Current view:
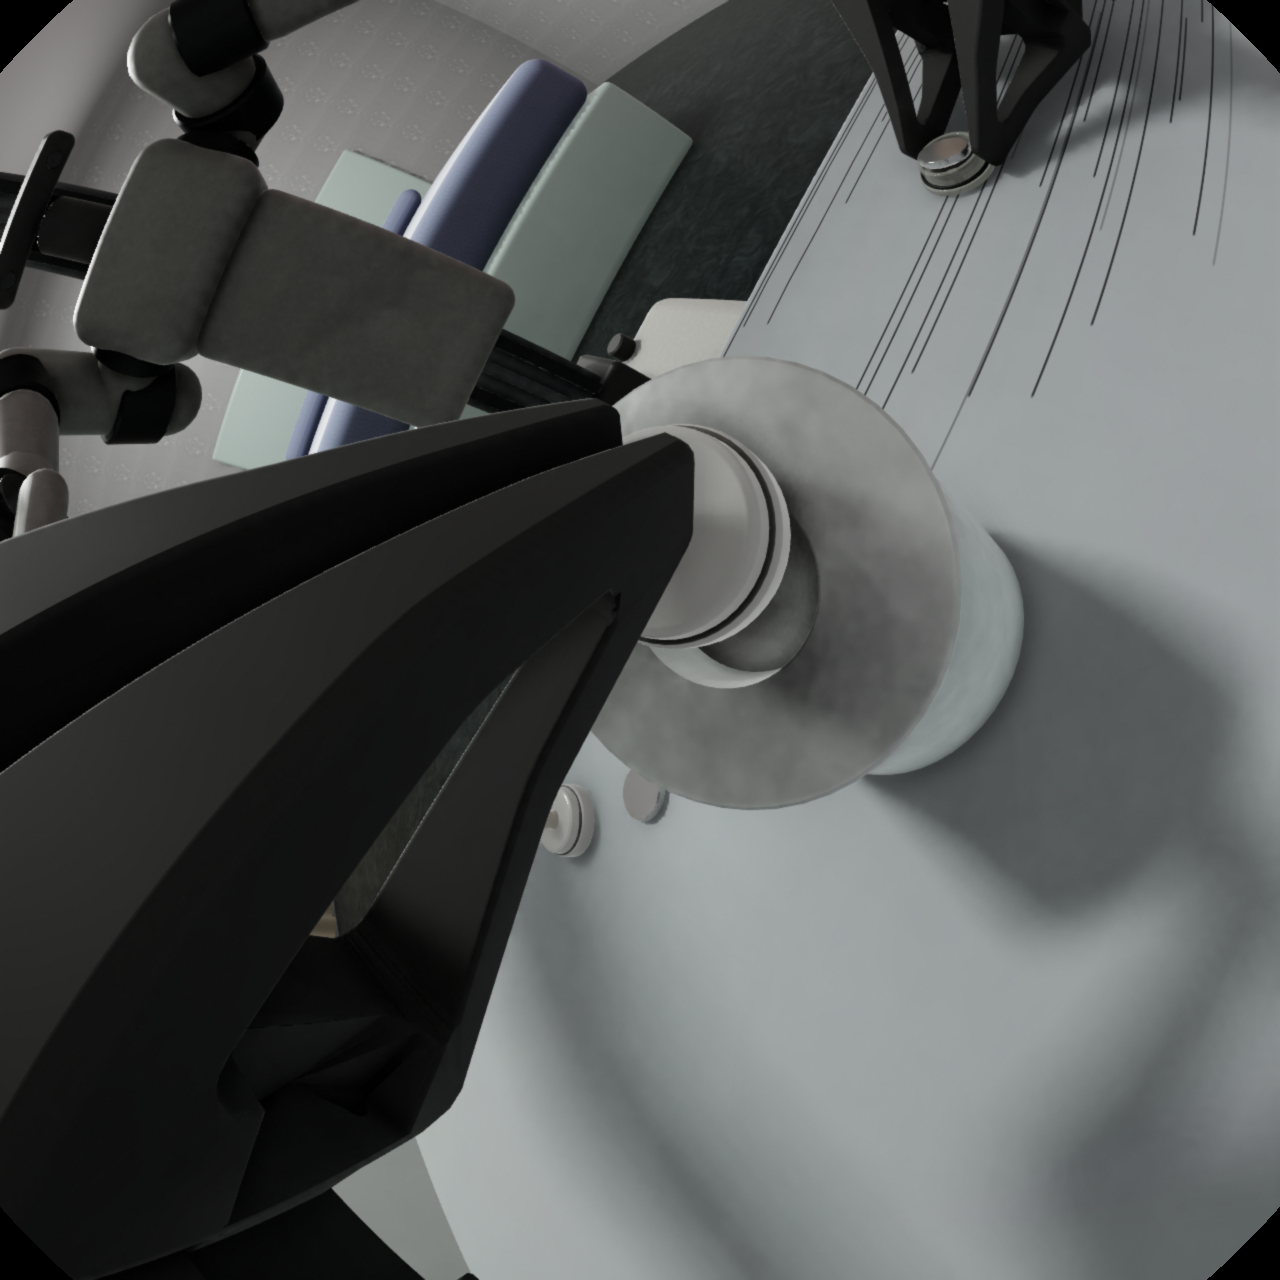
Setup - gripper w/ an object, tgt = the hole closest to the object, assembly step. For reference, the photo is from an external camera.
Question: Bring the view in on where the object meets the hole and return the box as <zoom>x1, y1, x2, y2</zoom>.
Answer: <zoom>440, 290, 920, 770</zoom>
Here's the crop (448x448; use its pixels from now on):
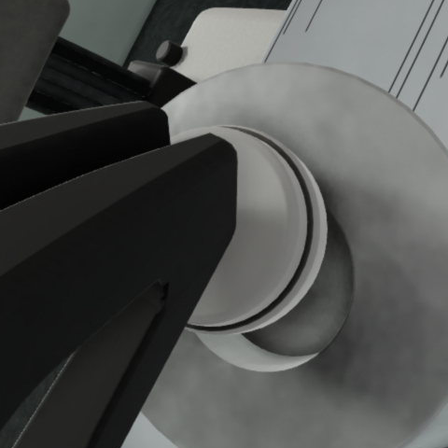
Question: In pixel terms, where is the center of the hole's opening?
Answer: (259, 276)
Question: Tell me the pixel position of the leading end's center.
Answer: (228, 232)
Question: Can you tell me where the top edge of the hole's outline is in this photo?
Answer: (257, 180)
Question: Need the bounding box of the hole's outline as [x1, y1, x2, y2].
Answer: [176, 180, 354, 371]
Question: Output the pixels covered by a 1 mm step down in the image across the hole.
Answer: 6.4
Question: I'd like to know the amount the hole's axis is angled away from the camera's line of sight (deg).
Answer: 23
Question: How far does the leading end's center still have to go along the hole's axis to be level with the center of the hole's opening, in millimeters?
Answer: 7.1 mm
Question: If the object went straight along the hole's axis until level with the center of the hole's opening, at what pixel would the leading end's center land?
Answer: (248, 233)
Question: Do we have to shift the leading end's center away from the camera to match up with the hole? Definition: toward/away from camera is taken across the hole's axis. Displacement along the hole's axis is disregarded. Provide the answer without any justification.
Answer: No
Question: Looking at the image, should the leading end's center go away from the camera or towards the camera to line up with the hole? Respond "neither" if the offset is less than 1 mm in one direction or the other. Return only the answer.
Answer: Towards
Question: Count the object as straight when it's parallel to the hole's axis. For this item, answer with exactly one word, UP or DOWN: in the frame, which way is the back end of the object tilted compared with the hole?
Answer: UP
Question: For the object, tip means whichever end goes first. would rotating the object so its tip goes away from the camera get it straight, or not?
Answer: no
